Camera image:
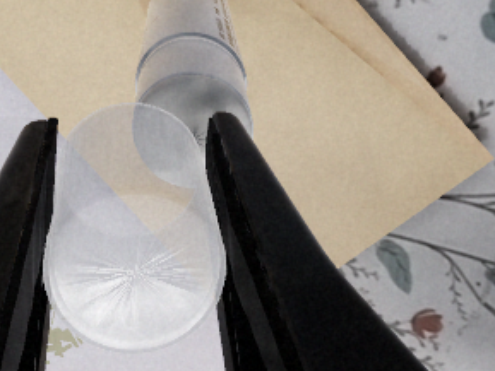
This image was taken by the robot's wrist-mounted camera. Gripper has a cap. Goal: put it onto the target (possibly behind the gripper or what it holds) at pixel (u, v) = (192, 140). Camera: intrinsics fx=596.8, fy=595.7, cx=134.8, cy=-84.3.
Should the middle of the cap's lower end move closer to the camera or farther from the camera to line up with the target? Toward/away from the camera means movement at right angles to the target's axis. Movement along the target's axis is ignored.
Closer
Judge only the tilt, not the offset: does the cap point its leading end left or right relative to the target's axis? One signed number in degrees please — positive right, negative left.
-7
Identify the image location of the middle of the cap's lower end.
(130, 171)
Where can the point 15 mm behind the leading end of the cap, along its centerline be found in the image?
(132, 226)
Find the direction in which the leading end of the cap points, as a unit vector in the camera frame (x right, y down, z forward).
[-0.04, -0.13, 0.99]
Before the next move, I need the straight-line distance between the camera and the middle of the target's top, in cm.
11.9 cm
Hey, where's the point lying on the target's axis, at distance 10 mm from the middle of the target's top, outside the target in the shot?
(193, 170)
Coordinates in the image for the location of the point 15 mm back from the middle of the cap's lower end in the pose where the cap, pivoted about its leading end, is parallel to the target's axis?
(121, 227)
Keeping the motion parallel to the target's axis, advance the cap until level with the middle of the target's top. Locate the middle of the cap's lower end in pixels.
(133, 150)
